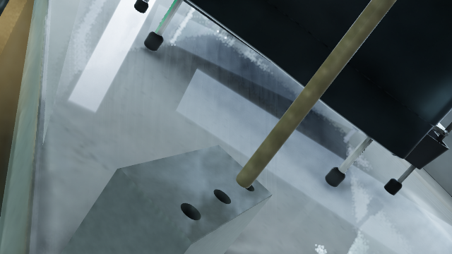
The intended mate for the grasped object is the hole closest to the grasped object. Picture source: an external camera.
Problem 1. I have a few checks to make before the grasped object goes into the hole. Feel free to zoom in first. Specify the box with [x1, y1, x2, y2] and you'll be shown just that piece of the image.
[190, 120, 310, 240]
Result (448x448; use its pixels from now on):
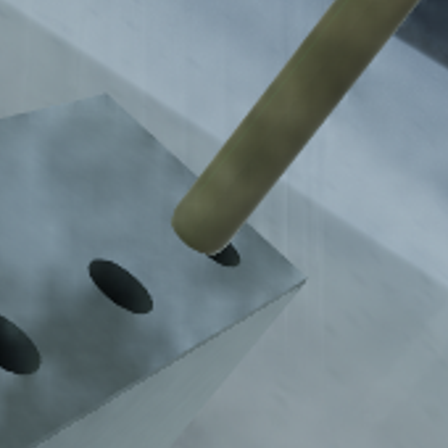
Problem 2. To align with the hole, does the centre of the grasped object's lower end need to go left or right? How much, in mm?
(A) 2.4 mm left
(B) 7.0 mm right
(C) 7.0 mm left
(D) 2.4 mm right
A
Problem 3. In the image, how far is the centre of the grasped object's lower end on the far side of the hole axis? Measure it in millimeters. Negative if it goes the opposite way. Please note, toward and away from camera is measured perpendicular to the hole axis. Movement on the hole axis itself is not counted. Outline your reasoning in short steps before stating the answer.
Lower end at [191, 239], hole at [120, 286]
Gap along the axis ≈ 5.9 mm
Pushed straight in, it lands at [154, 286]
Its miss has a component of 21.2 px away from the camera
Scale that way ≈ 4.73 px/mm
Offset = 21.2 / 4.73 = 4.5 mm
Final answer: 4.5
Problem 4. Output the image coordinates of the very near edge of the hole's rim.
[109, 299]
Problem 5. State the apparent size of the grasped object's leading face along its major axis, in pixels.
63
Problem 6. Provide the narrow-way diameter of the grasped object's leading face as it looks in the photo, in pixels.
24
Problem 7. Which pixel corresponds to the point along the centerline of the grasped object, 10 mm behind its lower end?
[255, 157]
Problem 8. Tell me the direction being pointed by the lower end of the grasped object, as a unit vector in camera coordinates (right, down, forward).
[-0.56, 0.77, 0.31]
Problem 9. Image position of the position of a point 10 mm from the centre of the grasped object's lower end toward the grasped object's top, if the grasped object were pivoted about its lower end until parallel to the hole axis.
[255, 157]
